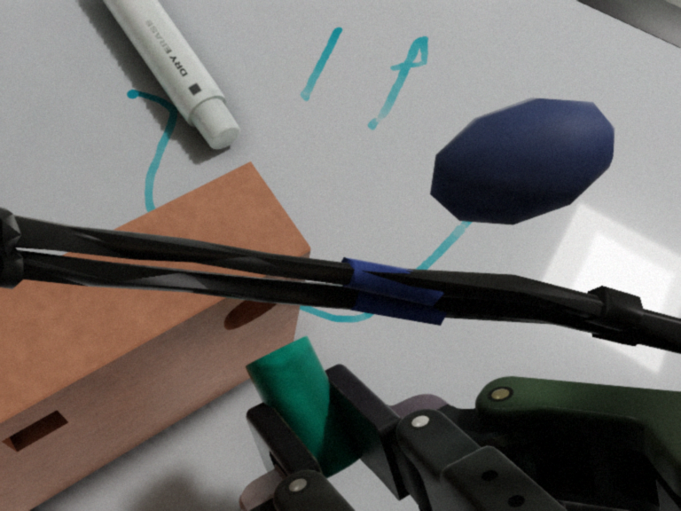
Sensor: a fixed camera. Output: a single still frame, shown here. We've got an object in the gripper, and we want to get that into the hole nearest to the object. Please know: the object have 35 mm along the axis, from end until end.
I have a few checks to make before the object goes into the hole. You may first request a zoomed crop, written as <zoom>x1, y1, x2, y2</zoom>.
<zoom>190, 220, 470, 500</zoom>
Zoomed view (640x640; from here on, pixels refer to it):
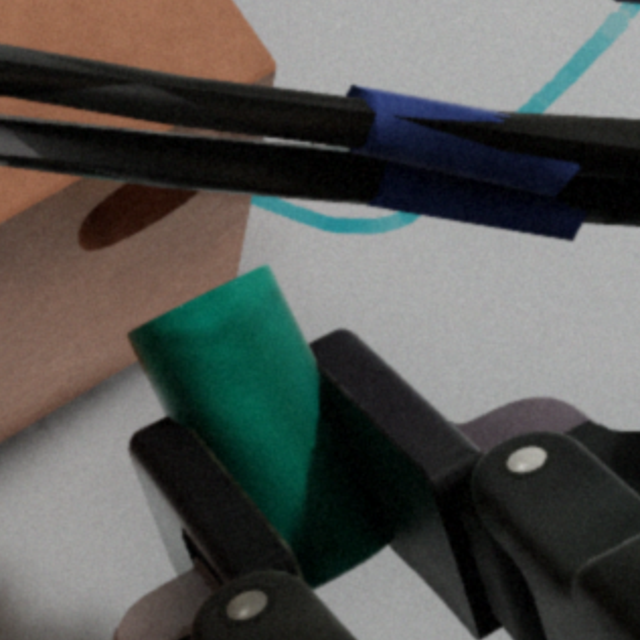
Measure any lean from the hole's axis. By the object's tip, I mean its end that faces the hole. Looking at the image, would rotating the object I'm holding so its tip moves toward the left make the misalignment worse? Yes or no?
No
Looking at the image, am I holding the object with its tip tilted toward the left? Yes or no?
No
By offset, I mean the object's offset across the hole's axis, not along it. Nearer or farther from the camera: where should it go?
nearer
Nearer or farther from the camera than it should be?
farther
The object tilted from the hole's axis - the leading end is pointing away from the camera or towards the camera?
Towards
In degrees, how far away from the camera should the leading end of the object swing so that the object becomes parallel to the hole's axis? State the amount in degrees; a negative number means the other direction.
13
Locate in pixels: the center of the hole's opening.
(150, 198)
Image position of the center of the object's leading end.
(196, 297)
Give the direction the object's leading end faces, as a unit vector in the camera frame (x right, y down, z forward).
[-0.45, -0.89, 0.08]
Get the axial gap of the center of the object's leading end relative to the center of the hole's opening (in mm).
11 mm
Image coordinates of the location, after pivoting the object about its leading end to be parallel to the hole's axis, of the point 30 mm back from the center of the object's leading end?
(338, 515)
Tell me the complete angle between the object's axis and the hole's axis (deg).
15°
